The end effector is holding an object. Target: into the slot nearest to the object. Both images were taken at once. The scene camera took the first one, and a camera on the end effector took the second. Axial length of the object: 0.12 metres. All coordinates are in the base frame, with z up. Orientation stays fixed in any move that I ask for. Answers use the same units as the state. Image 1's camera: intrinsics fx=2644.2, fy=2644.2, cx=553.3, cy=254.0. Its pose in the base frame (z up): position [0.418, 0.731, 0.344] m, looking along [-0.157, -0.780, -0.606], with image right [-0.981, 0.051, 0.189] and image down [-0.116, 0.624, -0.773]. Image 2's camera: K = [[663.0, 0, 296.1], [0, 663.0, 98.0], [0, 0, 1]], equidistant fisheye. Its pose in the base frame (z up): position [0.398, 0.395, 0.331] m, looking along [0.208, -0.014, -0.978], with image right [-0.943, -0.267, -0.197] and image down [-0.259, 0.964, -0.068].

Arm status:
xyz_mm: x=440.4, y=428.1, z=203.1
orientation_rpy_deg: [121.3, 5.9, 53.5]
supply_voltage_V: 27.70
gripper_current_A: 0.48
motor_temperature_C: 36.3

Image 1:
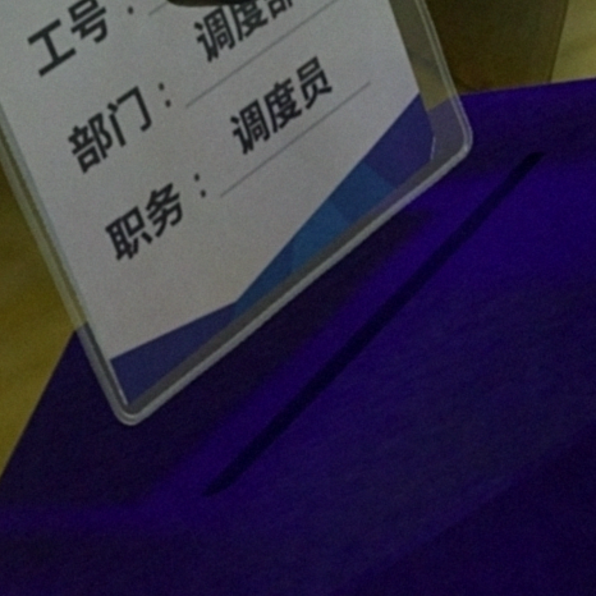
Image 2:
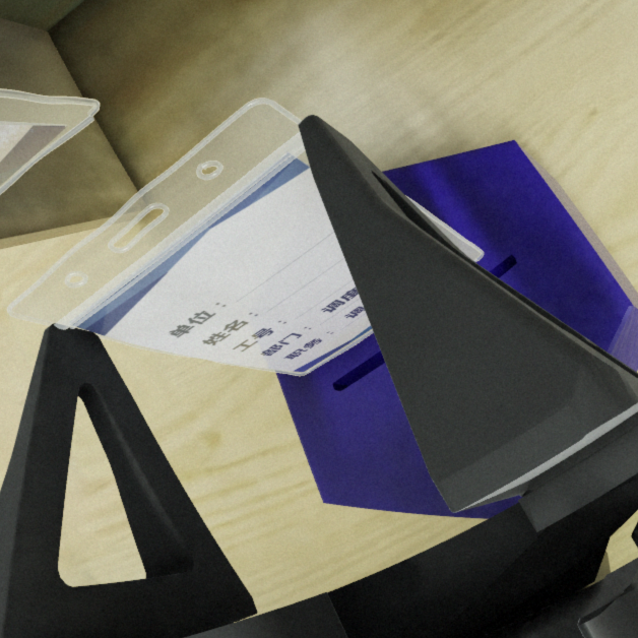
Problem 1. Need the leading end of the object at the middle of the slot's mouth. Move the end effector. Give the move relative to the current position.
x=-10.5, y=1.2, z=-2.5
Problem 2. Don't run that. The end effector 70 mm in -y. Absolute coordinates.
x=440.4, y=358.1, z=203.1
